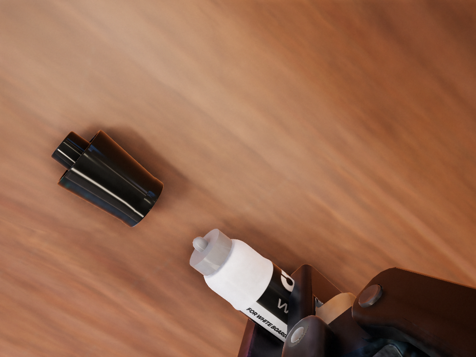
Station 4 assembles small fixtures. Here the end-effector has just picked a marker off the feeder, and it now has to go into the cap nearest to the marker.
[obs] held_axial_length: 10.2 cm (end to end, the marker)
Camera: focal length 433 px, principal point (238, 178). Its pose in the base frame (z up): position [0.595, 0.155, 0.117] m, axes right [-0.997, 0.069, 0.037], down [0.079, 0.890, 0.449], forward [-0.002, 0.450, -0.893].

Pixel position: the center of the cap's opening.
(146, 205)
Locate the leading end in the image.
(194, 239)
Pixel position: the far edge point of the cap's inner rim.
(142, 202)
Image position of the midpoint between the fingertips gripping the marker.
(301, 307)
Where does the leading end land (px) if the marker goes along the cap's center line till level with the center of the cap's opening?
(151, 208)
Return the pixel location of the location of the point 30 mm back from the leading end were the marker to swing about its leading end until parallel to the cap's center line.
(268, 293)
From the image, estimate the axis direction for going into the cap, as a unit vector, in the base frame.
[0.68, -0.73, 0.00]
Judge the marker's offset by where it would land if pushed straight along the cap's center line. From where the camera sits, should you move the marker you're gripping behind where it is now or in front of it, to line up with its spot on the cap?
Behind
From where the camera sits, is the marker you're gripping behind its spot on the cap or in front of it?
In front
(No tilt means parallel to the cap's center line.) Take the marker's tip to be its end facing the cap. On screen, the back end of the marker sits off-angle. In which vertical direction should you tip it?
Up
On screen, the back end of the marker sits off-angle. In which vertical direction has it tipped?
Down
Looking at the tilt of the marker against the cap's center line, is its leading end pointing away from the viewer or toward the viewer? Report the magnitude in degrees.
away, 3°
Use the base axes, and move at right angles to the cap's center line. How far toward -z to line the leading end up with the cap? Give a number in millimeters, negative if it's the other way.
+5.8
